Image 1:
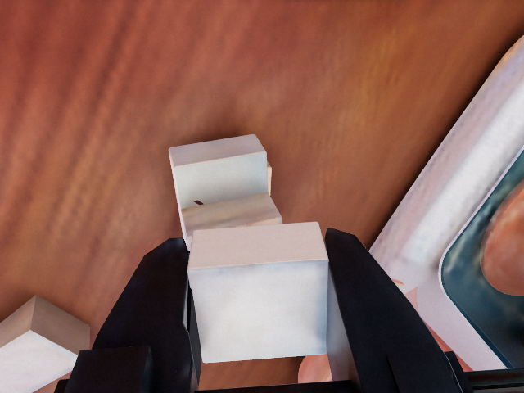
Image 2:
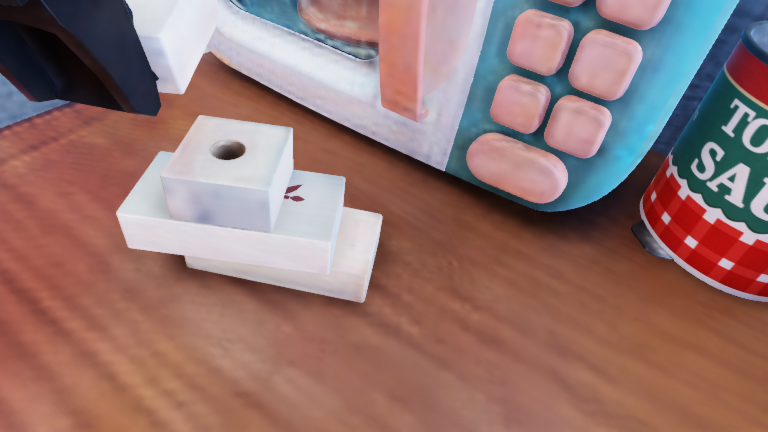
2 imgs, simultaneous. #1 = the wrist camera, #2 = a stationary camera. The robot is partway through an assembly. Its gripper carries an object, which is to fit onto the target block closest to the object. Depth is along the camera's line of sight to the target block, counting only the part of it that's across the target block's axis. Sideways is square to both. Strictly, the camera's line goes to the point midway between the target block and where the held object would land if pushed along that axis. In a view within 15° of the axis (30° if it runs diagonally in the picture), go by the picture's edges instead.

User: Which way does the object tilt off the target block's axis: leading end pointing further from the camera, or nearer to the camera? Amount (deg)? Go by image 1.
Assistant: further, 6°

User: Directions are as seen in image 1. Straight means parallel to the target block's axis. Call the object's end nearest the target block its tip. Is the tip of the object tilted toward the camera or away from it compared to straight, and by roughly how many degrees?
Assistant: Away from the camera, 6°

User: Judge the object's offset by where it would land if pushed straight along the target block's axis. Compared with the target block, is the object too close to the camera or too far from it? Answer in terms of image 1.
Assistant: Too close

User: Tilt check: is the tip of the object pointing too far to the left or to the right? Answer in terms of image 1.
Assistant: right

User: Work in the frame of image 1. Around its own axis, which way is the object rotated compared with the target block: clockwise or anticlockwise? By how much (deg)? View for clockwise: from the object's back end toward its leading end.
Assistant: clockwise, 1°

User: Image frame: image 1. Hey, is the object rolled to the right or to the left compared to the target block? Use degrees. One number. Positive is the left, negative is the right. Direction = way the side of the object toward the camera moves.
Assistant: -1
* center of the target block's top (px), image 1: (239, 261)
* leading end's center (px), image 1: (259, 272)
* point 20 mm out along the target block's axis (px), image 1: (255, 304)
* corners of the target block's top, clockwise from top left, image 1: (186, 236), (282, 216), (285, 283), (198, 304)
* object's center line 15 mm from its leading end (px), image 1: (261, 313)
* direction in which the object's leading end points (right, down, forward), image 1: [-0.05, -0.50, 0.87]
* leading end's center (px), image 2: (144, 47)
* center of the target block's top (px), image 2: (231, 149)
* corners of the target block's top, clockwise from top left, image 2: (198, 113), (293, 127), (270, 190), (158, 175)
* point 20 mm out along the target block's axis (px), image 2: (224, 84)
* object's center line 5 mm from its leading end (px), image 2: (137, 29)
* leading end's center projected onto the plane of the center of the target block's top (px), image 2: (165, 139)
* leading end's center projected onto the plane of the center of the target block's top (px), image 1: (235, 214)

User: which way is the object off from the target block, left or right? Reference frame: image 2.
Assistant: left

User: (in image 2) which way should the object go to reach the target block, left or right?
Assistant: right

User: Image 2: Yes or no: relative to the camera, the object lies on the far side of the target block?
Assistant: Yes

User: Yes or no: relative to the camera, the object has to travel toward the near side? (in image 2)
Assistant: Yes
